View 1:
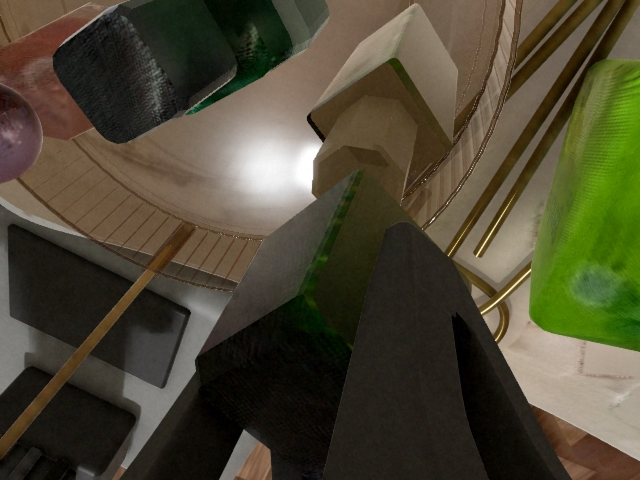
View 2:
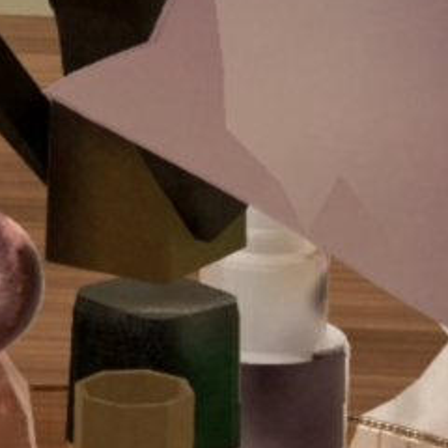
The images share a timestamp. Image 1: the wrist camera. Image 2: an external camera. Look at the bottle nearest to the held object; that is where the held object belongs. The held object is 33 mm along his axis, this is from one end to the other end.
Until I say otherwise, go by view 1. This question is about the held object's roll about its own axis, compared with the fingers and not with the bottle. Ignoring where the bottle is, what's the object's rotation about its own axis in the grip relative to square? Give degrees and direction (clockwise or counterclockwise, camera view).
6° counterclockwise
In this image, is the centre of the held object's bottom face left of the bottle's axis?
No
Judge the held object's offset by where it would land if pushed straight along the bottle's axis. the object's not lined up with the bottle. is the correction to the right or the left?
to the left
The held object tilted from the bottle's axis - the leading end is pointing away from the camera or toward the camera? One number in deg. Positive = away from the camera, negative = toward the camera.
-1
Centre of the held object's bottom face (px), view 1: (363, 264)
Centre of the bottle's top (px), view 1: (356, 184)
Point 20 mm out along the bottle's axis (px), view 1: (338, 231)
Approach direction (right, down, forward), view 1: [0.25, -0.56, 0.79]
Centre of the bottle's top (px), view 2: (134, 388)
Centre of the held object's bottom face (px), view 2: (146, 252)
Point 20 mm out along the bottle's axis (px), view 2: (137, 289)
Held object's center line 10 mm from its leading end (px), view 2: (147, 202)
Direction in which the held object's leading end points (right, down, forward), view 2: [-0.01, 0.95, 0.32]
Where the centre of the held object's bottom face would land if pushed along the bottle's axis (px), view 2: (142, 399)
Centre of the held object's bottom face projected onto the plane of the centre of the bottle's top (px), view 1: (386, 188)
